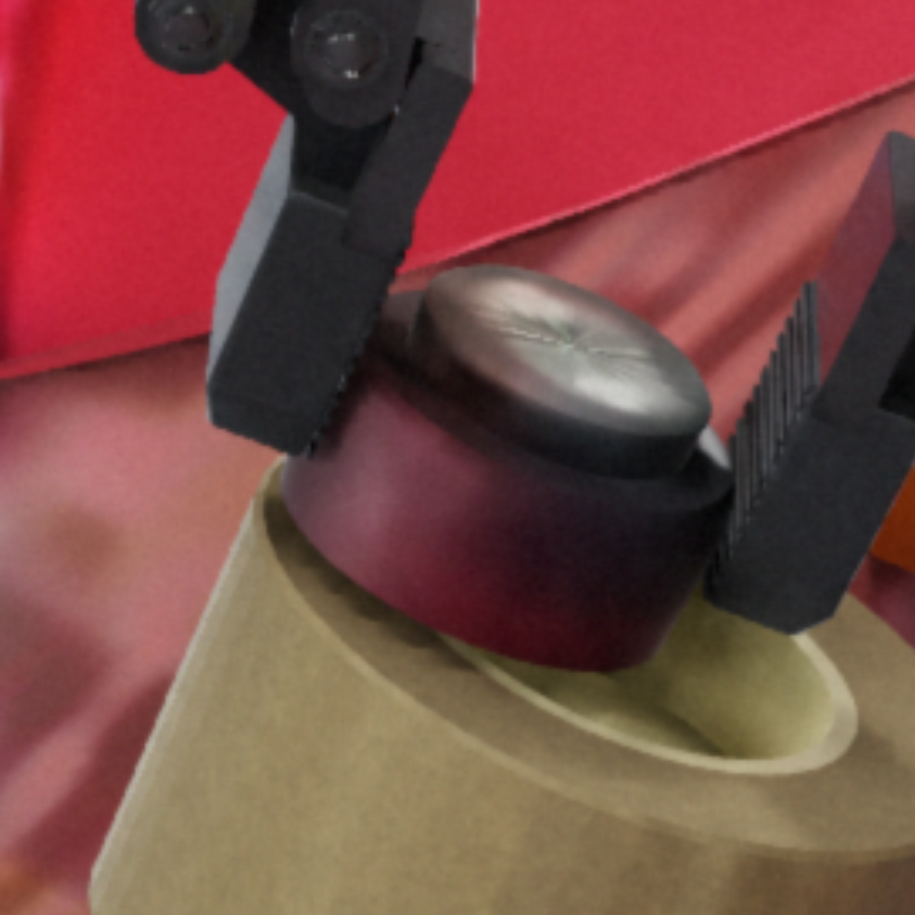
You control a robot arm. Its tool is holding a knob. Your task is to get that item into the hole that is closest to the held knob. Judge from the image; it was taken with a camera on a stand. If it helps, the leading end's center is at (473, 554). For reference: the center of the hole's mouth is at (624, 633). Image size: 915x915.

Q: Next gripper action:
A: Move the knob 11.6 mm right and 2.6 mm to the far side. Then guide it straight in.
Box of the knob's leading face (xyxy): [278, 439, 668, 672]
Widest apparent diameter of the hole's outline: 454 px
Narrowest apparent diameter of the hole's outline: 181 px
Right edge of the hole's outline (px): (832, 725)
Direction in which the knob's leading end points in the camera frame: [-0.41, 0.84, 0.36]
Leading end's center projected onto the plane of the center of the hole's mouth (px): (463, 578)
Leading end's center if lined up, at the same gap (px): (634, 609)
